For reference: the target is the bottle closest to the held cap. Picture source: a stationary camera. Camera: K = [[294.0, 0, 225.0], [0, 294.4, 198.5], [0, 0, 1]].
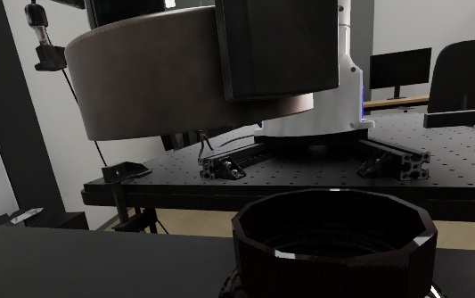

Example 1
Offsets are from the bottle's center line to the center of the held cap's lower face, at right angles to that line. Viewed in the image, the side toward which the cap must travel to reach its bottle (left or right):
Right

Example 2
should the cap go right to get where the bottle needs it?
yes

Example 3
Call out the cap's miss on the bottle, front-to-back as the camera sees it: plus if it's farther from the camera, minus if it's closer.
+3.0 mm

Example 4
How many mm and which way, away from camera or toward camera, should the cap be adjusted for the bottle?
3.0 mm toward the camera.

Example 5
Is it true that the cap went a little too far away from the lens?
Yes
